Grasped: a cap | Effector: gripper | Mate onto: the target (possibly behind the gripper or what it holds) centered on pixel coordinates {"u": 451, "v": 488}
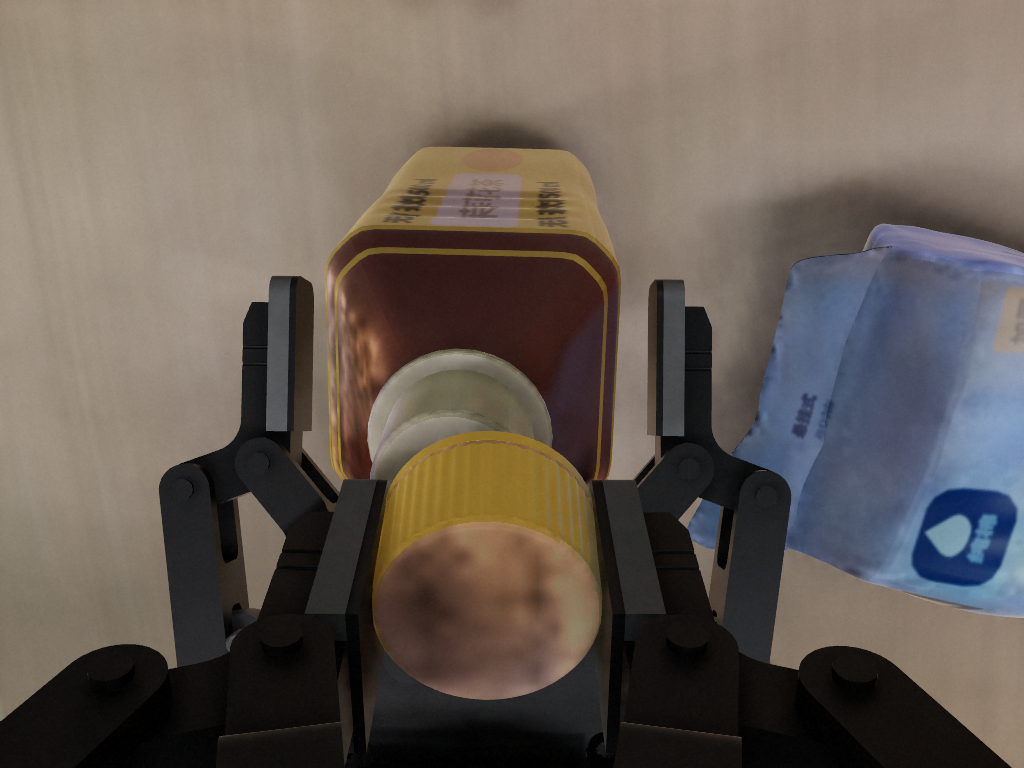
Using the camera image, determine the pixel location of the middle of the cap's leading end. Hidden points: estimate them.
[489, 521]
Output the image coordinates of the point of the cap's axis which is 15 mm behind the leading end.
[487, 583]
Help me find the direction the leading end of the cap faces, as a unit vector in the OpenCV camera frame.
[0.00, -0.47, 0.88]
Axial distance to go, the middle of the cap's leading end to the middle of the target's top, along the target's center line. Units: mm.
5.3 mm
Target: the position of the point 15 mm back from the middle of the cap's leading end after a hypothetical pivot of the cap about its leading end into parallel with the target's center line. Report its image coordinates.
[484, 566]
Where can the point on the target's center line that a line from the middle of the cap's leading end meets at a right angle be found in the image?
[448, 502]
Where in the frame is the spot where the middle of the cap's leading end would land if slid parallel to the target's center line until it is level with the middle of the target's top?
[490, 507]
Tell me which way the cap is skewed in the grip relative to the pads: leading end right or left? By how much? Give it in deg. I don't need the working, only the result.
0°
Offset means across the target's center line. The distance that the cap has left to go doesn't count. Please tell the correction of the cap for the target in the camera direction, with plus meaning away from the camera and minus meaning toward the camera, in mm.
-2.3 mm
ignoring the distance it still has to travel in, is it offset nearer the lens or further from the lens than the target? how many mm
further from the lens, 2.3 mm
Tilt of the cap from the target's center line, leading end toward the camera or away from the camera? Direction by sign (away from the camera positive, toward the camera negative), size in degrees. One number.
-10
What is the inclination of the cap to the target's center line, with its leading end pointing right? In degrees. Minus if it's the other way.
-3
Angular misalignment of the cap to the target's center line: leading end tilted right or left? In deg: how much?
3° left
